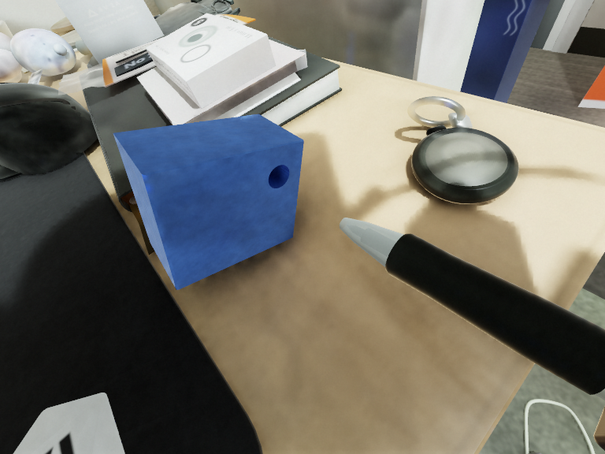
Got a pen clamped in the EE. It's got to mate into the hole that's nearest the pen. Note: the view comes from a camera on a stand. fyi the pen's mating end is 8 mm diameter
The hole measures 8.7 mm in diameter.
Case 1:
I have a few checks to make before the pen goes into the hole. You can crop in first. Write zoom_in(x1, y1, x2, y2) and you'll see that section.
zoom_in(240, 90, 510, 360)
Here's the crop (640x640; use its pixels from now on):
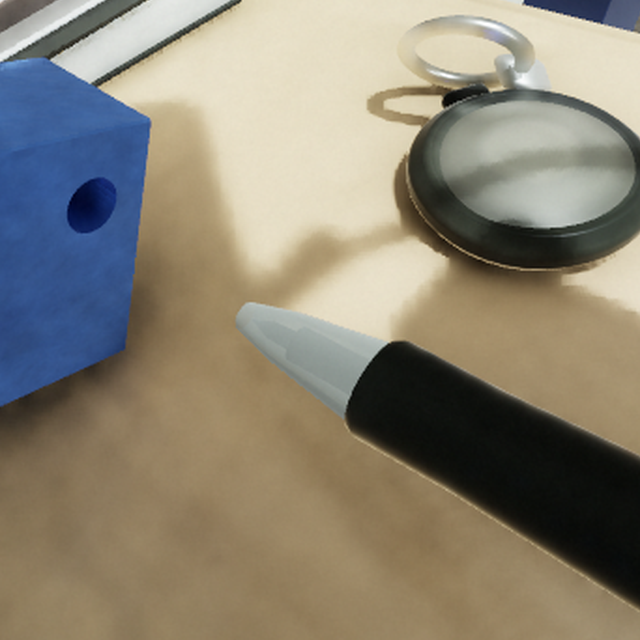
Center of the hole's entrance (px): [92, 206]
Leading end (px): [244, 315]
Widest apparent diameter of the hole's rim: 61 px
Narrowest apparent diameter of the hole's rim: 43 px
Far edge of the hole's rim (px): [109, 218]
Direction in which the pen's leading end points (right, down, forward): [-0.69, -0.43, 0.58]
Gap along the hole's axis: 2.92 cm

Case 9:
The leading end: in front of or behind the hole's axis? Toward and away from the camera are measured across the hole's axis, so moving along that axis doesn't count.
Behind

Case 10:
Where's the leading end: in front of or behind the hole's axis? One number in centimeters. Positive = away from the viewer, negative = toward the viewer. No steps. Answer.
0.15

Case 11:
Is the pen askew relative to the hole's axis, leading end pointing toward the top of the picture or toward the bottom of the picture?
Down
